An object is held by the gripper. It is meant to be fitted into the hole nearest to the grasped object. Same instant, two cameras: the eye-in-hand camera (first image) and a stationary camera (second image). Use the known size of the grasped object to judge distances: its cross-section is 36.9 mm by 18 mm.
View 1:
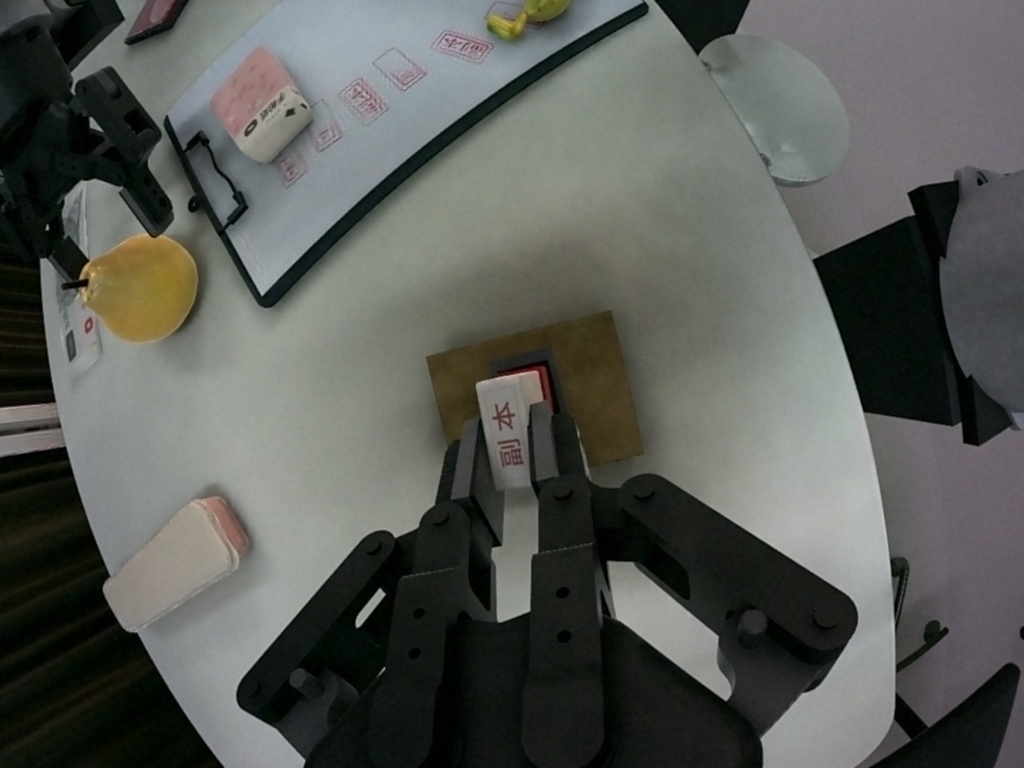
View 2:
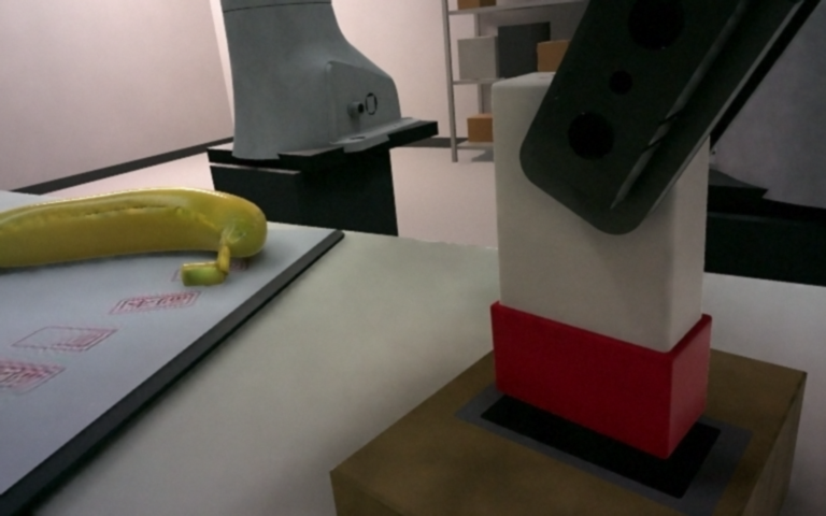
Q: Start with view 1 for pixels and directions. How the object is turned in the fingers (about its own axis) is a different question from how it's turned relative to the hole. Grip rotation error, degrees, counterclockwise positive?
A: -5°
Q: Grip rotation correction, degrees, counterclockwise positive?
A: +5°
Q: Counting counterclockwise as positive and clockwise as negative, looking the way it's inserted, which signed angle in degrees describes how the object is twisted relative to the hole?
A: -3°
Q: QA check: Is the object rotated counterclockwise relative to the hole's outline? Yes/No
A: No
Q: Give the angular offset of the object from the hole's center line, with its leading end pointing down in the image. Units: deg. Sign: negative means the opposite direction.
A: 0
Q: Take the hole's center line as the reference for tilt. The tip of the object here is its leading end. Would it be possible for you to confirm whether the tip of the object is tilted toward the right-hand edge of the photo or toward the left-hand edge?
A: It is tilted toward the right-hand edge.
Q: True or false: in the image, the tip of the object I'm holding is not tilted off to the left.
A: True
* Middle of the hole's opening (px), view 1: (533, 412)
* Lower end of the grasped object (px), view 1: (532, 412)
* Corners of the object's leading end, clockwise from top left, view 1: (504, 373), (545, 366), (560, 451), (519, 457)
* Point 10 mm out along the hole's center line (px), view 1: (531, 414)
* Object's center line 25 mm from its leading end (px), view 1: (524, 419)
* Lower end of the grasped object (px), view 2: (594, 399)
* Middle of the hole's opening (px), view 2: (594, 423)
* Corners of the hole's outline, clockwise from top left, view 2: (478, 416), (534, 369), (722, 430), (681, 500)
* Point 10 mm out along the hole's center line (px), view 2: (595, 381)
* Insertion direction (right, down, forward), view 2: [0.09, 0.93, 0.35]
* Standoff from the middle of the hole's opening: 5.5 mm
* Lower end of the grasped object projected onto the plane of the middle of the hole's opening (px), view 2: (594, 422)
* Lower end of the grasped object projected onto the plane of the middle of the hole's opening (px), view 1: (533, 411)
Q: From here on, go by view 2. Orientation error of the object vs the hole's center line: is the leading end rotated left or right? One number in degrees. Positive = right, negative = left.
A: 1
